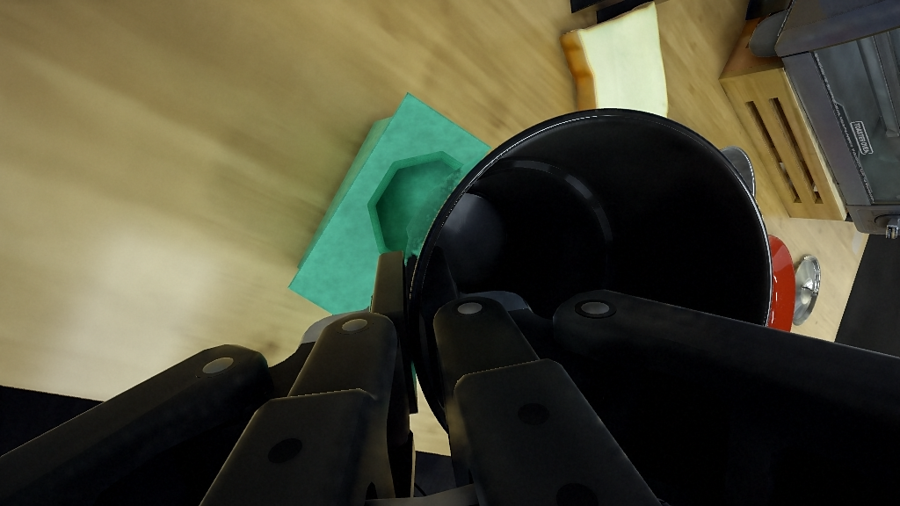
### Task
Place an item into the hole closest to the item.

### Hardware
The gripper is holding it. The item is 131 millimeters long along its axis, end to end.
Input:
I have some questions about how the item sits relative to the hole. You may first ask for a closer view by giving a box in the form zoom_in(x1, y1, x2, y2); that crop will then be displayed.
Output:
zoom_in(320, 80, 640, 400)
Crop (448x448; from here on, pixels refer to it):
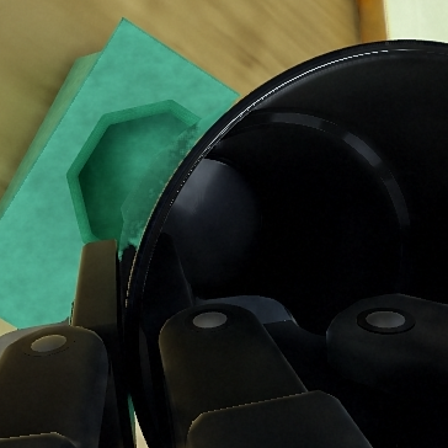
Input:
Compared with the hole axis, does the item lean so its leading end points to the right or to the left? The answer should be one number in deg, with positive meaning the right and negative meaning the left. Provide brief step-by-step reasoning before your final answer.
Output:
Leading end at [198, 219]
50 mm back along its center line: [238, 240]
If it were straight, that would be at [213, 230]
The difference has a component of 24.9 px to the right
At about 3.71 px/mm, that's 24.9 / 3.71 = 6.7 mm
Its tail end leans asin(6.7 / 50) = 8° that way, so its leading end points to the left
Answer: -8
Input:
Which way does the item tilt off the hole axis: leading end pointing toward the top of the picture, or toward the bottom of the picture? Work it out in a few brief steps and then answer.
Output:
Leading end at [198, 219]
50 mm back along its center line: [238, 240]
If it were straight, that would be at [213, 230]
The difference has a component of 11.1 px toward the bottom of the picture
At about 3.72 px/mm, that's 11.1 / 3.72 = 3.0 mm
Its tail end leans asin(3.0 / 50) = 3° that way, so its leading end points toward the top of the picture
Answer: up
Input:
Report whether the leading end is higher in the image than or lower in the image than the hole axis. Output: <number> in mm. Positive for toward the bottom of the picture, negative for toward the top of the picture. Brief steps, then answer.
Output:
Leading end at [198, 219], hole at [156, 189]
Gap along the axis ≈ 6.3 mm
Pushed straight in, it lands at [196, 218]
Its miss has a component of 28.9 px toward the bottom of the picture
Scale that way ≈ 2.8 px/mm
Offset = 28.9 / 2.8 = 10.3 mm
Answer: 10.3
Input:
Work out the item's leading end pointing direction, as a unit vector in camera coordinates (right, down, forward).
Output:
[-0.19, -0.15, 0.97]
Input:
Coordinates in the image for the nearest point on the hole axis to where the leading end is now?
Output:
[156, 189]
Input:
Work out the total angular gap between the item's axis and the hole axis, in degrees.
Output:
8
